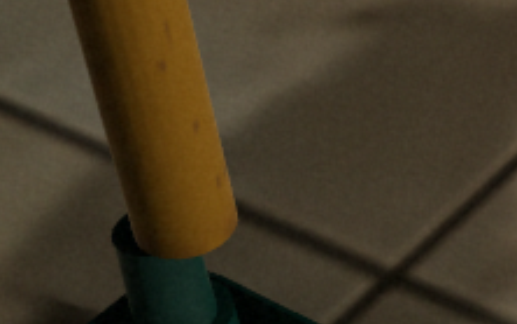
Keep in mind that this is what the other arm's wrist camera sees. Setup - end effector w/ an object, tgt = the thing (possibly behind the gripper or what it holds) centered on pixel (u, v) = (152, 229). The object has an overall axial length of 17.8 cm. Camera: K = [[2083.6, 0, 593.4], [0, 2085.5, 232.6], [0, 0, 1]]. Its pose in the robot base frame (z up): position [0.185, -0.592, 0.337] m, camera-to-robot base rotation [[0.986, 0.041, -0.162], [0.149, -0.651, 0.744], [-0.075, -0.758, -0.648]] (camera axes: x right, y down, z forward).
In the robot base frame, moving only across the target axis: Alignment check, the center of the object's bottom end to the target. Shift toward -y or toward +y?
+y
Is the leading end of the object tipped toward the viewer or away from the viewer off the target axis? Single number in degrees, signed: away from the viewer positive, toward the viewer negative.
0
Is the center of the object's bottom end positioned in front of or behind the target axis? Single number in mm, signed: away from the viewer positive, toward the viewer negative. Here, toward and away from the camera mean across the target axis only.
-4.7
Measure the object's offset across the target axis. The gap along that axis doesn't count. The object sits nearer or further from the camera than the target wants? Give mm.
Nearer, 4.7 mm.
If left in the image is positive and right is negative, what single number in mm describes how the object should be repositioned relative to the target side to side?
+6.3 mm
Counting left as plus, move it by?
6.3 mm
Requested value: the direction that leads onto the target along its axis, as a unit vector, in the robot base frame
[0.00, 0.00, -1.00]
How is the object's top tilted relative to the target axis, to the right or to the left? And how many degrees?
0°
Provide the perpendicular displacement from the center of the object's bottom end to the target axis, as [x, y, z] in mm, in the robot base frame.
[-7.8, 1.3, 0.0]
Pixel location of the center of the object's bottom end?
(186, 225)
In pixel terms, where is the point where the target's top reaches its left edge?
(111, 240)
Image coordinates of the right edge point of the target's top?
(192, 218)
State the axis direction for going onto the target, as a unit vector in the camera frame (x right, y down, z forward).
[0.08, 0.76, 0.65]
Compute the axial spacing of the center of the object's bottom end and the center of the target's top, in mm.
2.6 mm
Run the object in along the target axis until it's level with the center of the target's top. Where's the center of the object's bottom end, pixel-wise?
(188, 235)
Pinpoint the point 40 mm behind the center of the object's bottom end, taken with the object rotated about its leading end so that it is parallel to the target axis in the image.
(140, 52)
